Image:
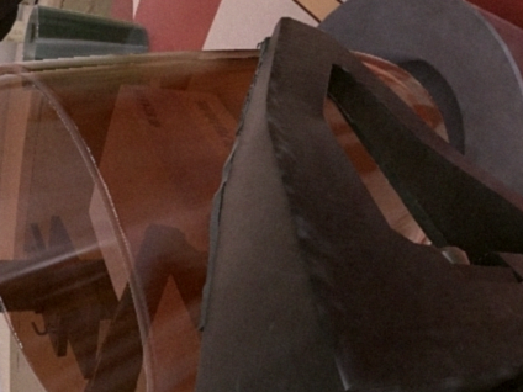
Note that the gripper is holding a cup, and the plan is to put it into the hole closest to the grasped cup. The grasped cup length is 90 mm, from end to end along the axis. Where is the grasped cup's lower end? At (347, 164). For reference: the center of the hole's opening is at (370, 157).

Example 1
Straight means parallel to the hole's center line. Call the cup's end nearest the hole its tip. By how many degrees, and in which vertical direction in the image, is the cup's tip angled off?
13° up
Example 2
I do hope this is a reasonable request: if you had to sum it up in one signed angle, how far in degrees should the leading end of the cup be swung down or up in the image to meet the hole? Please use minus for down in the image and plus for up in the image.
-13°
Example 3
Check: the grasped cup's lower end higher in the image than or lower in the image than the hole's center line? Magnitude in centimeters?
lower, 0.23 cm
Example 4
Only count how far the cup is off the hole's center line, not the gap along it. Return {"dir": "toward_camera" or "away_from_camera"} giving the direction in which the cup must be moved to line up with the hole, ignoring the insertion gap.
{"dir": "away_from_camera"}
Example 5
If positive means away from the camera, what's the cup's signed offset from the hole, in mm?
-3.5 mm
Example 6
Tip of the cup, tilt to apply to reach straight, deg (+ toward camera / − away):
12°
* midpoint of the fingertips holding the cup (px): (221, 154)
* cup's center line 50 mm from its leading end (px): (209, 210)
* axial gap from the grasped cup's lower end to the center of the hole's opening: 1.29 cm
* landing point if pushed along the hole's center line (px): (378, 166)
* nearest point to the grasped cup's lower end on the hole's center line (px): (339, 155)
